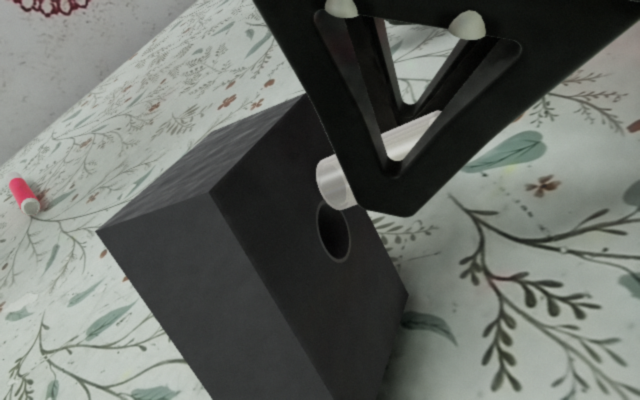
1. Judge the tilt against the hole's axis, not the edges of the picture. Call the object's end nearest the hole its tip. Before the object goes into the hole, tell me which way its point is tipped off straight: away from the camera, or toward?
Away
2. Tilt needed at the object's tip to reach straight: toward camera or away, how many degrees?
Toward, 5°
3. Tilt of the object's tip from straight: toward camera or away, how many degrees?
Away, 5°
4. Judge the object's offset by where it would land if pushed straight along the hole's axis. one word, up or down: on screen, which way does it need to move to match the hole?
down
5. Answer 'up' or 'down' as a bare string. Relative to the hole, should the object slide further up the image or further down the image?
down
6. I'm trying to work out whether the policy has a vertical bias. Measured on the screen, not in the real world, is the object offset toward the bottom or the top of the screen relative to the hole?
Top
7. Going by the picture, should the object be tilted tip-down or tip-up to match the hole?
tip-up
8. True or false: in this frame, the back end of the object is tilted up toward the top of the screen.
True
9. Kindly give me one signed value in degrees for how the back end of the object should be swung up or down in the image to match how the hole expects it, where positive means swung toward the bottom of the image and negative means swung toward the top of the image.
+4°
